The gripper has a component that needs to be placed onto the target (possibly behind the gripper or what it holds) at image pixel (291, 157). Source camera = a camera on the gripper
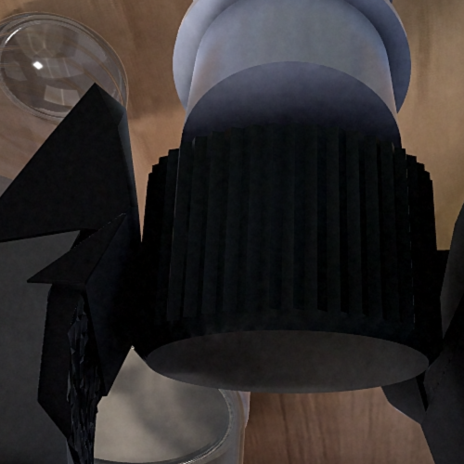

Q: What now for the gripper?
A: Tilt the component's rear end 25° towards the camera, pivoting on its leading end. Then slide it straight on.
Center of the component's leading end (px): (290, 193)
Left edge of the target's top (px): (179, 156)
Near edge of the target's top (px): (292, 60)
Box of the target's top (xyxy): [182, 62, 401, 236]
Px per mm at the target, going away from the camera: 6.7
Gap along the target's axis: 6.6 mm
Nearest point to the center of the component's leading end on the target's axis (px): (291, 194)
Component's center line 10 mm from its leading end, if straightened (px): (289, 256)
